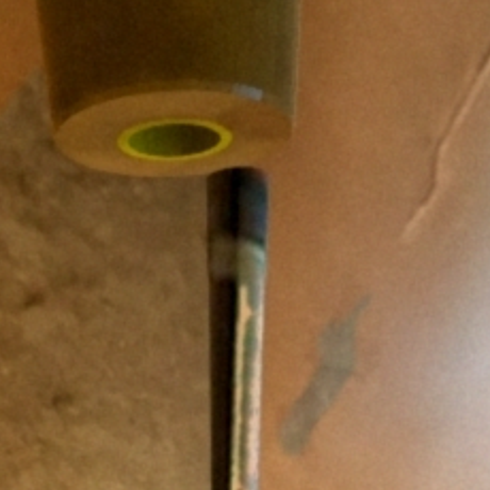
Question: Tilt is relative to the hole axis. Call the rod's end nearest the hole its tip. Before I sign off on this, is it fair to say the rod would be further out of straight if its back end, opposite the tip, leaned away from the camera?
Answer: No
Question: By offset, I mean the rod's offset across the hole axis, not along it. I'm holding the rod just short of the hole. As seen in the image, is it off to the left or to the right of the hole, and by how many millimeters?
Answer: To the right, 7 mm
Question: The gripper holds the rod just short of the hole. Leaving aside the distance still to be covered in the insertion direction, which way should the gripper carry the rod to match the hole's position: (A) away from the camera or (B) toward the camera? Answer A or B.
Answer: A
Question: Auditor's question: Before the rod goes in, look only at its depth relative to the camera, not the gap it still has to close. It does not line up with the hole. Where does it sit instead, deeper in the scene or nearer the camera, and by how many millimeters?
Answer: Nearer the camera, 7 mm
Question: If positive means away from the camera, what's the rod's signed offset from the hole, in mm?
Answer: -7 mm
